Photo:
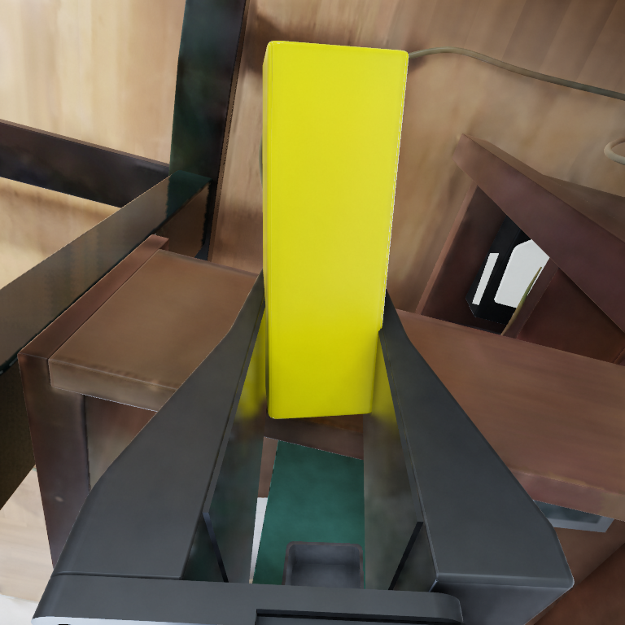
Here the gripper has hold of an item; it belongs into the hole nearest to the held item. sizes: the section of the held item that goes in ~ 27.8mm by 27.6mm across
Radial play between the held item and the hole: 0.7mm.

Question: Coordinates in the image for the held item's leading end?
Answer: x=314, y=389

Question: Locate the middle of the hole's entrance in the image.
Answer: x=322, y=582

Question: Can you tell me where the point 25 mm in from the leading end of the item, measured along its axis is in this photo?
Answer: x=318, y=306

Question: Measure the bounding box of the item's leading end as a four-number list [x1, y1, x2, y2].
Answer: [263, 364, 375, 421]

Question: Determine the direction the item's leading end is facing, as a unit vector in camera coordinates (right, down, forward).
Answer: [-0.04, 0.93, 0.37]

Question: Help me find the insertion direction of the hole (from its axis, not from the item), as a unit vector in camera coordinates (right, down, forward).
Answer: [0.07, 0.86, 0.51]

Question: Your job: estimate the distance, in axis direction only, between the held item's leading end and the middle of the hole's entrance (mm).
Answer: 93.8

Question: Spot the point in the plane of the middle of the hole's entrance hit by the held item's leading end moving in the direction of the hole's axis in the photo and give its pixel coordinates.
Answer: x=331, y=573

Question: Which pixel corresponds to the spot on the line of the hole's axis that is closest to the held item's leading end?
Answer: x=302, y=397

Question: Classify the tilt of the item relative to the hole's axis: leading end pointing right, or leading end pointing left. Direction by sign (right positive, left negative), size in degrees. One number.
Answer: -7

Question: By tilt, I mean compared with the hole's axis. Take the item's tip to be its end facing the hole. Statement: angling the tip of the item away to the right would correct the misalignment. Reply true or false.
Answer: true

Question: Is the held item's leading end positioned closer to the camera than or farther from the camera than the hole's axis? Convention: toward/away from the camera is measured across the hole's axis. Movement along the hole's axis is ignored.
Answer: farther

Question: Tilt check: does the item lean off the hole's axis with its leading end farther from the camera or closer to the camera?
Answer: closer

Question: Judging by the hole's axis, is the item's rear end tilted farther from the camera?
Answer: yes

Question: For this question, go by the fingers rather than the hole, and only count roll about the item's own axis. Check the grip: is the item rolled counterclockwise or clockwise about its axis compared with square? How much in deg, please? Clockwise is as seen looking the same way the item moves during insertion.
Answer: 10° counterclockwise

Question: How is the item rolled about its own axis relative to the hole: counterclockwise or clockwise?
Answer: counterclockwise

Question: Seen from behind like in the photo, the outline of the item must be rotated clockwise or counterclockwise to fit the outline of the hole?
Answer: clockwise
